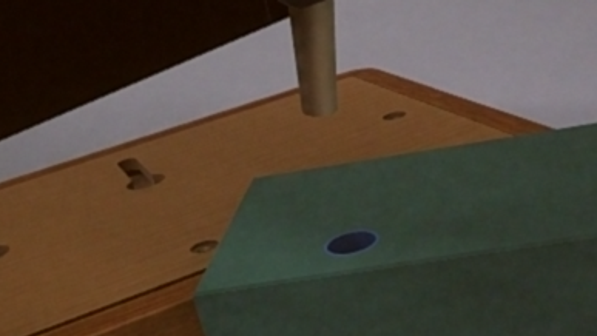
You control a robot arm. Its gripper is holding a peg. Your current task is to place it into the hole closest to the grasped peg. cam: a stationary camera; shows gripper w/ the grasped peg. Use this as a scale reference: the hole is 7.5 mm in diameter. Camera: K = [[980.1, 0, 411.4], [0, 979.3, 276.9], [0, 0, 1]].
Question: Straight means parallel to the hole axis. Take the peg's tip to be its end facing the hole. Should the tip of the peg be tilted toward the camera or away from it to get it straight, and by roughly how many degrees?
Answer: Toward the camera, 10°
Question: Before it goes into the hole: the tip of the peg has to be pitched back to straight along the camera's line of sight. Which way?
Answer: Toward the lens
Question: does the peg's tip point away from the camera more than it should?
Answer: yes
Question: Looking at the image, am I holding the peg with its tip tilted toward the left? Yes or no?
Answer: Yes
